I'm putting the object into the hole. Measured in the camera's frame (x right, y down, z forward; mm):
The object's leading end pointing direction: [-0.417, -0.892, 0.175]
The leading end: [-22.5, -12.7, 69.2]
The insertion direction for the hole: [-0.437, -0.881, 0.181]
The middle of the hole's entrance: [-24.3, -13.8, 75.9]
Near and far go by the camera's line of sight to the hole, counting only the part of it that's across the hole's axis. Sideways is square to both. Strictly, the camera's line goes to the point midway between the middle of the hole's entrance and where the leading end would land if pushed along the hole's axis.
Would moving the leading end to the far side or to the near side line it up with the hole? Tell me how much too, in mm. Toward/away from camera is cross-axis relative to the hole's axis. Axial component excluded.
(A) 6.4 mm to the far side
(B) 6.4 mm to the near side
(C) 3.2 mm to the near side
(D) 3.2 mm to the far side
A
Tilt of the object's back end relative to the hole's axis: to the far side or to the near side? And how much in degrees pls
0.6 deg to the far side
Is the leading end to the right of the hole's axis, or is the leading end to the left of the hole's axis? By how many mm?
0.3 mm left
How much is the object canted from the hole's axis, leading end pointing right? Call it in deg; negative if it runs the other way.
+1.2
